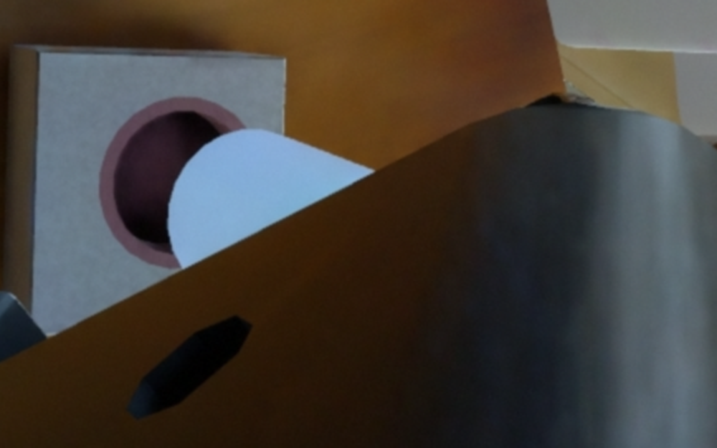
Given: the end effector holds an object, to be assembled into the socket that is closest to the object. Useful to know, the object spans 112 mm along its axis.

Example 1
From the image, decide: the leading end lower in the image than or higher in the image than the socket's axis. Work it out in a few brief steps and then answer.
Leading end at (246, 212), socket at (183, 182)
Gap along the axis ≈ 55.5 mm
Pushed straight in, it lands at (159, 171)
Its miss has a component of 12.4 px up in the image
Scale that way ≈ 5.52 px/mm
Offset = 12.4 / 5.52 = 2.2 mm
Answer: Higher
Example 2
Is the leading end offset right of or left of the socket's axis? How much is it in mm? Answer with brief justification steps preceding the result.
Leading end at (246, 212), socket at (183, 182)
Gap along the axis ≈ 55.5 mm
Pushed straight in, it lands at (159, 171)
Its miss has a component of 23.3 px left
Scale that way ≈ 5.6 px/mm
Offset = 23.3 / 5.6 = 4.2 mm
Answer: Left, 4.2 mm
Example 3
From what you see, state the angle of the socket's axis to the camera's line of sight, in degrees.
15°
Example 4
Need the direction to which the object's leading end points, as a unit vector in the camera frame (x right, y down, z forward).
[-0.47, -0.08, 0.88]
